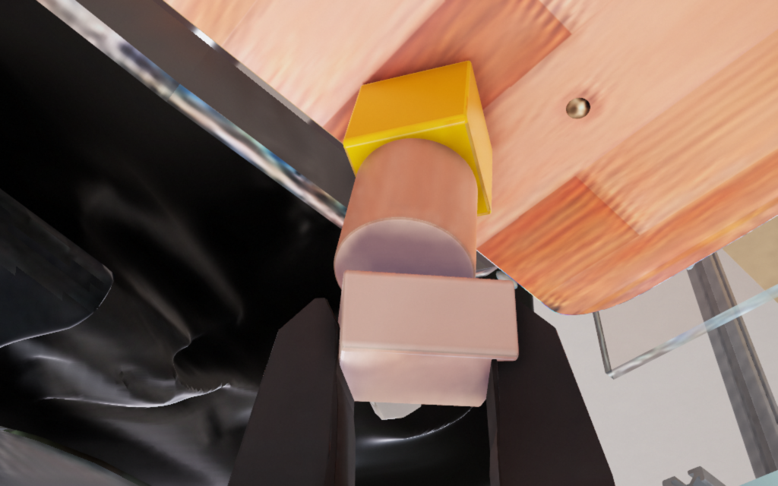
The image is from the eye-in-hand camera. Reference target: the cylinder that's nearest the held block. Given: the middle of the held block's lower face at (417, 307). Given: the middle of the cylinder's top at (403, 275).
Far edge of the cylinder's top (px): (397, 324)
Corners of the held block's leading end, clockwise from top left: (343, 266), (514, 277), (477, 340), (336, 332)
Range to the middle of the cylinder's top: 13.9 cm
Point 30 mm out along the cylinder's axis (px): (386, 393)
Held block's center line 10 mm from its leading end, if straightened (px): (413, 346)
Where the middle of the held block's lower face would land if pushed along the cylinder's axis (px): (421, 274)
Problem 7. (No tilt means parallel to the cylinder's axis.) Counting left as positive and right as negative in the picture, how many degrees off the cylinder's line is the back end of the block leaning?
-7°
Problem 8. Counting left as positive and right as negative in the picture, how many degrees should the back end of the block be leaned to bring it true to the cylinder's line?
7°
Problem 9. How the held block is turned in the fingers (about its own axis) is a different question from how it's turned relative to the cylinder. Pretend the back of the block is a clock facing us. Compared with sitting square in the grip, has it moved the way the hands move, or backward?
It has moved the way the hands move, 11°.
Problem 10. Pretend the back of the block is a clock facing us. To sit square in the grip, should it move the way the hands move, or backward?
It should move backward, 11°.
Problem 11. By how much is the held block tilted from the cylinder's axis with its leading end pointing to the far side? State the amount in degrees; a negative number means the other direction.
-20
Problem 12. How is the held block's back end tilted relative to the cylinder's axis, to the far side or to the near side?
Far side
